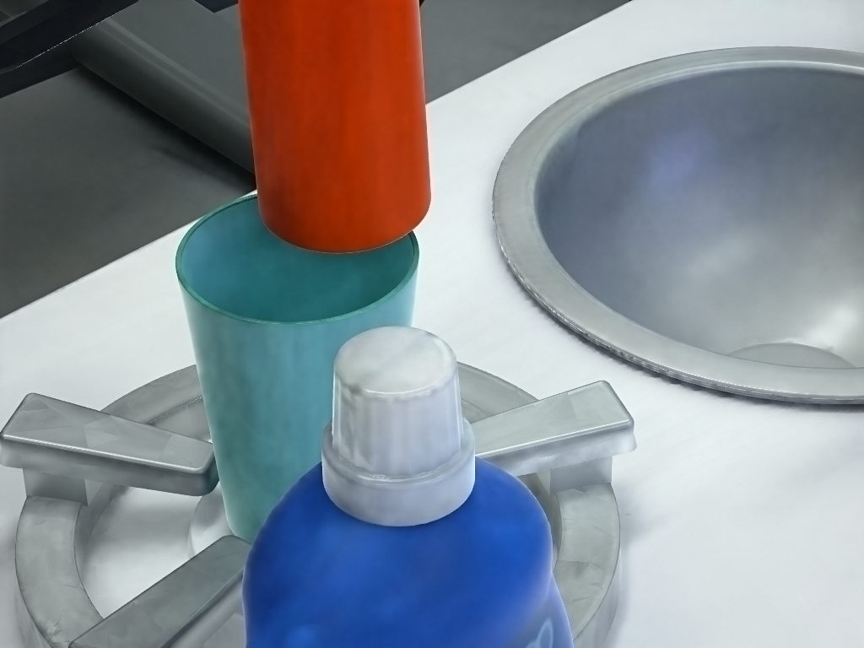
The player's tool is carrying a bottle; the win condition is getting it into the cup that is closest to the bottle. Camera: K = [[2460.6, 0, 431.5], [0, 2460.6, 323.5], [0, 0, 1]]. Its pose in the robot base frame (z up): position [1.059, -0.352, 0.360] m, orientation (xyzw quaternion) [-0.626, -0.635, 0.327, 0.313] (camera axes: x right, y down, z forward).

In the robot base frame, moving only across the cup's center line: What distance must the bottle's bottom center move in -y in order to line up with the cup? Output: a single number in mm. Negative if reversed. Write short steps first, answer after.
Move right ≈ -10.1 mm, along [-0.08, 1.00, 0.00]
Move away from the camera ≈ -10.9 mm, along [-1.00, -0.08, 0.00]
y: -10.1 × 1.0 + -10.9 × -0.08 = -9.2 mm
Answer: 9.2

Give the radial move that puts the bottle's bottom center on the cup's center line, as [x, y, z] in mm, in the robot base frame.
[11.7, -9.2, 0.0]

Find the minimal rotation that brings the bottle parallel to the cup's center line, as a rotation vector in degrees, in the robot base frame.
[-2, -1, 0]

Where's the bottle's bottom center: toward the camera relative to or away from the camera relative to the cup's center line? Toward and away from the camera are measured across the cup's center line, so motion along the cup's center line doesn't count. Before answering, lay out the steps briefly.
Bottom at (345, 205), cup at (297, 253)
Gap along the axis ≈ 3.8 mm
Pushed straight in, it lands at (345, 221)
Its miss has a component of 30.3 px away from the camera
Scale that way ≈ 2.78 px/mm
Offset = 30.3 / 2.78 = 10.9 mm
Answer: away

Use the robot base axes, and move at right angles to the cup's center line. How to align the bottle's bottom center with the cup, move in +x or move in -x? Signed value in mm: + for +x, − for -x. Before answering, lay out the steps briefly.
Move right ≈ -10.1 mm, along [-0.08, 1.00, 0.00]
Move away from the camera ≈ -10.9 mm, along [-1.00, -0.08, 0.00]
x: -10.1 × -0.08 + -10.9 × -1.0 = 11.7 mm
Answer: 11.7

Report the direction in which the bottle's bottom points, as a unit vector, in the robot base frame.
[-0.02, 0.03, -1.00]

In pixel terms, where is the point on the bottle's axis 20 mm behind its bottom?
(338, 122)

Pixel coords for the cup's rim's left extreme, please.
(180, 259)

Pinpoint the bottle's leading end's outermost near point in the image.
(348, 256)

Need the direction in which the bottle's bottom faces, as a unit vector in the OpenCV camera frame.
[0.04, 0.79, 0.61]

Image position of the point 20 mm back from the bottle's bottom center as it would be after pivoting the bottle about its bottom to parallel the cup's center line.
(342, 121)

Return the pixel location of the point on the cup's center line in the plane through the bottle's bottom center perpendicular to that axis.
(296, 238)
